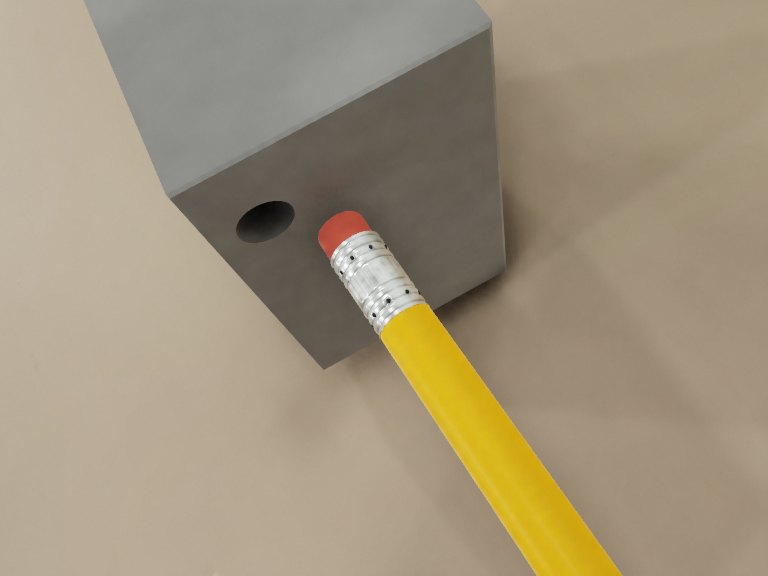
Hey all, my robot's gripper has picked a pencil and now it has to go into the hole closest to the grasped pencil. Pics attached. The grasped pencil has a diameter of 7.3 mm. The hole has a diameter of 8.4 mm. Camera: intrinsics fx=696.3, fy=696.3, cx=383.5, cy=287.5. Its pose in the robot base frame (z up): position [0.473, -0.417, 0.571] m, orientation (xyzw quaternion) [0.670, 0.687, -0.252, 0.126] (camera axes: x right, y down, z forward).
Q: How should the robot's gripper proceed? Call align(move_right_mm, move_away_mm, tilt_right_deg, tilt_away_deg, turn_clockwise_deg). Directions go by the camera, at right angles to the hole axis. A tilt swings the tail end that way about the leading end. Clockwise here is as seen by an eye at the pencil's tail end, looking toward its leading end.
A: align(-8.3, 0.7, -5, 0, 0)
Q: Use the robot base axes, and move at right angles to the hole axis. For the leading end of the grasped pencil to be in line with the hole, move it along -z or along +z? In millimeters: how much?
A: 2.9 mm +z
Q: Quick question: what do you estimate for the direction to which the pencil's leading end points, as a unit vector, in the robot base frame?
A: [-0.77, -0.64, 0.03]
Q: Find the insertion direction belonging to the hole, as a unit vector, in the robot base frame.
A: [-0.81, -0.58, 0.00]
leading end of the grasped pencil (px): [338, 226]
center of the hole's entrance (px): [265, 222]
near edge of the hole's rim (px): [255, 206]
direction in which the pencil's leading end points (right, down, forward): [-0.51, -0.74, 0.43]
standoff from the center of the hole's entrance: 6.3 mm
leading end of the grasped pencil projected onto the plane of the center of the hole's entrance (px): [319, 191]
